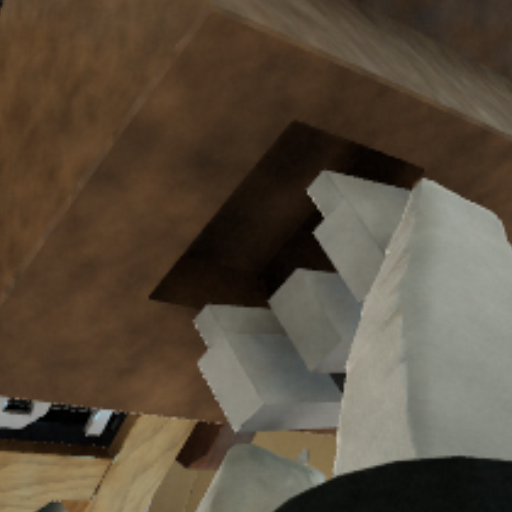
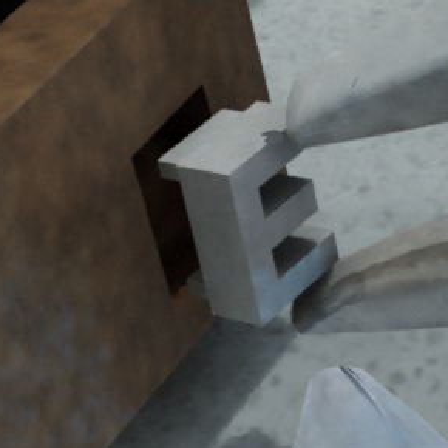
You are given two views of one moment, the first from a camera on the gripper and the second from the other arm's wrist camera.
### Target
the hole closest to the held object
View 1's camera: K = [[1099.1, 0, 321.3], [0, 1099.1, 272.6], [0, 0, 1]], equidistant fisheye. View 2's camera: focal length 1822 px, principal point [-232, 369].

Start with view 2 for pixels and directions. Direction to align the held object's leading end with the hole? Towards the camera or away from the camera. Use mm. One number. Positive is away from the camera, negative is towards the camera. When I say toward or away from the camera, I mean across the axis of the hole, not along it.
0
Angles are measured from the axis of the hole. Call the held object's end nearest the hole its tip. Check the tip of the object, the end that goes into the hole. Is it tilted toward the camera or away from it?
Away from it
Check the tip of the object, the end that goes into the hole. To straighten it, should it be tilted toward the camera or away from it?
Toward the camera
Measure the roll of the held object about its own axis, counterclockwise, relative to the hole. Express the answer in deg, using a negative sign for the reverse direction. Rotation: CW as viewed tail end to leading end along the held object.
-1
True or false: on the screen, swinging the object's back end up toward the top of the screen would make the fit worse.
False
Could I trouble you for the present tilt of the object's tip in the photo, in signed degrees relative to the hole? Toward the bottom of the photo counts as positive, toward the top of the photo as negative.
-6°
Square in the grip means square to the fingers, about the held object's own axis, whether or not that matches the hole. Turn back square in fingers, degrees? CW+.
-9°
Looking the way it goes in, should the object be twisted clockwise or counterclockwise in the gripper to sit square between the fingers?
It should be twisted counterclockwise in the gripper.
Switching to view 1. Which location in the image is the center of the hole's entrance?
[287, 233]
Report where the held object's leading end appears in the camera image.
[301, 254]
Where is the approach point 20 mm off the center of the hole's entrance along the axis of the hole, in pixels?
[346, 352]
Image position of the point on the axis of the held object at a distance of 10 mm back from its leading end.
[339, 313]
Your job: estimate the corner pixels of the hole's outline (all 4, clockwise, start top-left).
[293, 119], [426, 169], [282, 325], [146, 298]
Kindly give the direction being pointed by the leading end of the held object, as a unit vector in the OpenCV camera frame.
[-0.48, -0.74, 0.46]
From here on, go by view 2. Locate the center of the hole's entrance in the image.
[189, 199]
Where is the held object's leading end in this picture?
[205, 202]
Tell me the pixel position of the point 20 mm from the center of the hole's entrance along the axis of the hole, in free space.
[293, 207]
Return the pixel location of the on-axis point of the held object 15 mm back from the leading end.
[276, 217]
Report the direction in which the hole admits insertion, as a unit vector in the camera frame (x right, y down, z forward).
[-0.71, -0.13, 0.69]
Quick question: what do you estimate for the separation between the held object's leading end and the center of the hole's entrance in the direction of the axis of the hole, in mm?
4 mm
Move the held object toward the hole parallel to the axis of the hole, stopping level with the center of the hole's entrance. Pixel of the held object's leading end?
[187, 201]
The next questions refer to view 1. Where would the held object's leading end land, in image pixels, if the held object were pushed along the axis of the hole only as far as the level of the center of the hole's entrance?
[291, 234]
